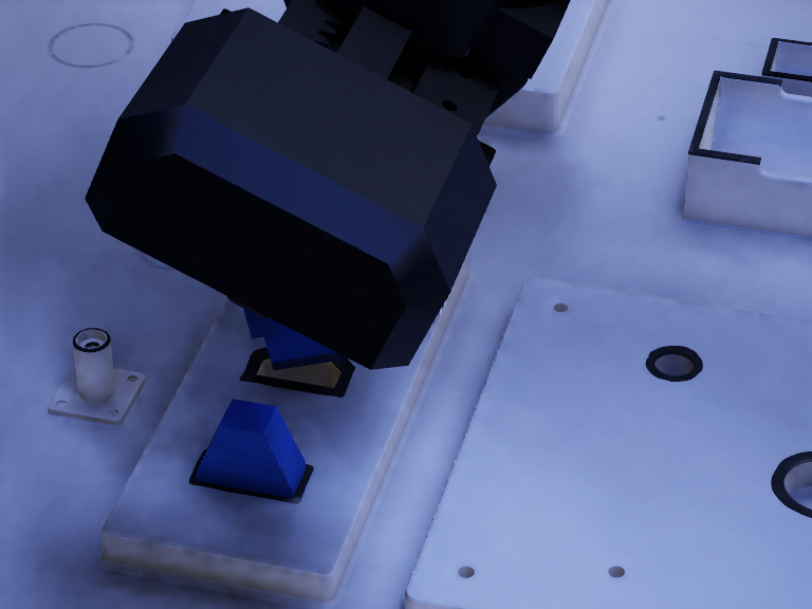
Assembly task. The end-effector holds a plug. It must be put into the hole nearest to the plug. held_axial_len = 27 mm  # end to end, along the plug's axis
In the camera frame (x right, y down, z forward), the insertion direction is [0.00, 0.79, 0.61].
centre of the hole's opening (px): (301, 368)
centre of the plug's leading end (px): (311, 354)
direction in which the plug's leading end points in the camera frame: [0.20, 0.82, 0.53]
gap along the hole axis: 5 mm
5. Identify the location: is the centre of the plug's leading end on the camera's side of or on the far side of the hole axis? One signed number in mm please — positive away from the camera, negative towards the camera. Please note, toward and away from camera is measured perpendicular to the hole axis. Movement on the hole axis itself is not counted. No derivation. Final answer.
-2
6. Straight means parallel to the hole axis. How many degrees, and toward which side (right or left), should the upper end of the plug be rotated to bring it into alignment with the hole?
11.4° to the right
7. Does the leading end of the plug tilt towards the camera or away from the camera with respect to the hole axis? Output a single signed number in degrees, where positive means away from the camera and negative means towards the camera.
-5.5
